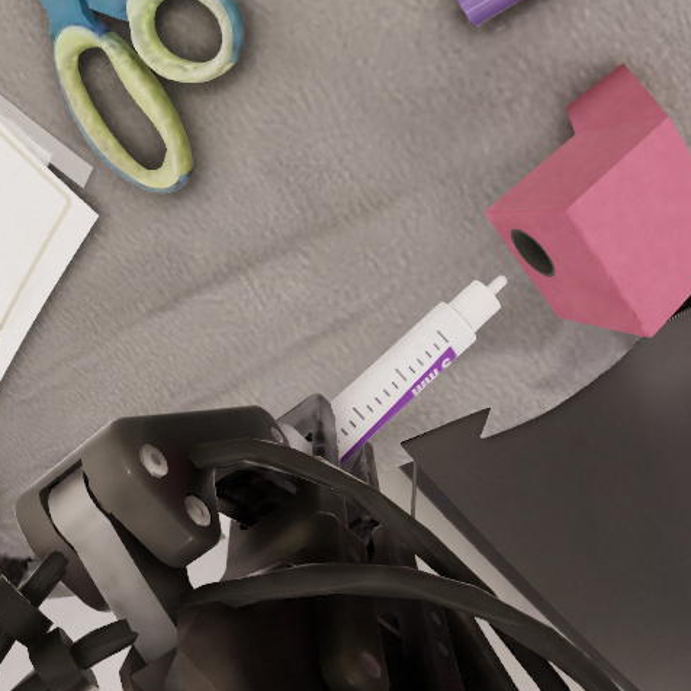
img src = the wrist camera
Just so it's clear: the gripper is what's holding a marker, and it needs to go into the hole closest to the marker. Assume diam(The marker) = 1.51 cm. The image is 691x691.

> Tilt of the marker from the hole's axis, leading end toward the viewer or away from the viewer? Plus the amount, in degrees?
1 deg toward
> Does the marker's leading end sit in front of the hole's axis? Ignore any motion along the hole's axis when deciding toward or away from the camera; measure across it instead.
No
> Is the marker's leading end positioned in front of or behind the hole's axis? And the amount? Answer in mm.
9.8 mm behind
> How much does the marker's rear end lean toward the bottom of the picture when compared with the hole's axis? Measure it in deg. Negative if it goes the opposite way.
1
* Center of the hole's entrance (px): [532, 253]
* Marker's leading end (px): [505, 277]
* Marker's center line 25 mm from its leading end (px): [445, 333]
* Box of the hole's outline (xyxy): [513, 231, 552, 274]
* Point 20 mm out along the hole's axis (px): [483, 297]
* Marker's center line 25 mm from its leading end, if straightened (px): [444, 331]
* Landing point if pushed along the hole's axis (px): [523, 260]
